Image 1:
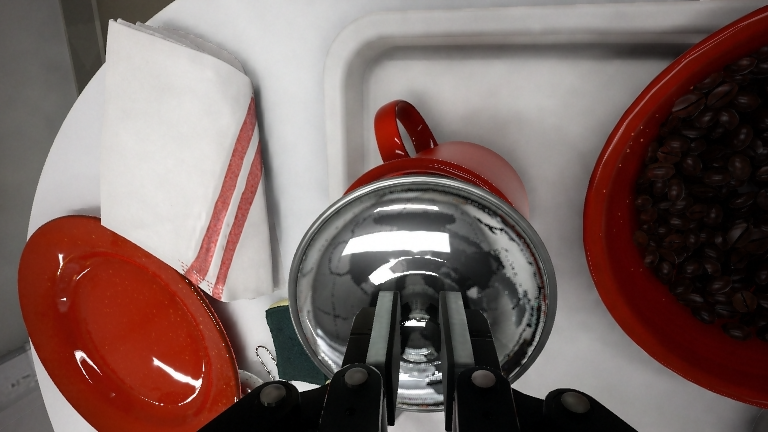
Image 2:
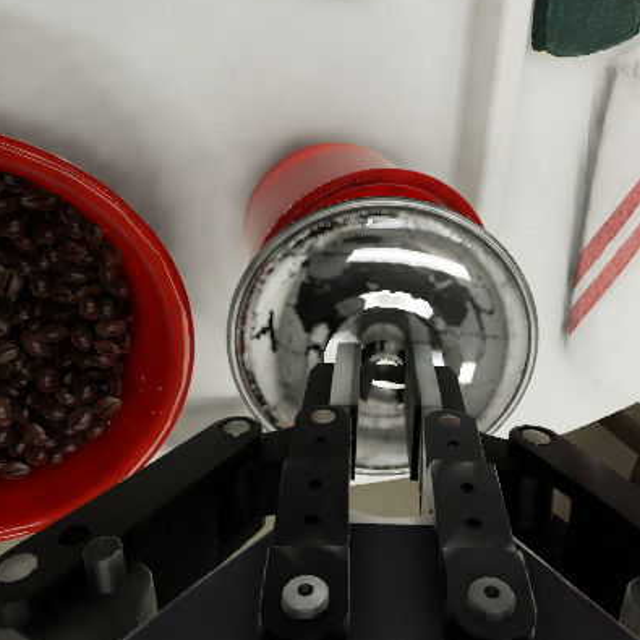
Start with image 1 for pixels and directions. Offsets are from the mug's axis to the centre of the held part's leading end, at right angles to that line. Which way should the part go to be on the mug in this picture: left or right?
left

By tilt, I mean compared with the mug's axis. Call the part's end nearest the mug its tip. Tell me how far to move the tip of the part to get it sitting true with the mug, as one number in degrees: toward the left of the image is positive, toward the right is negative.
-16°
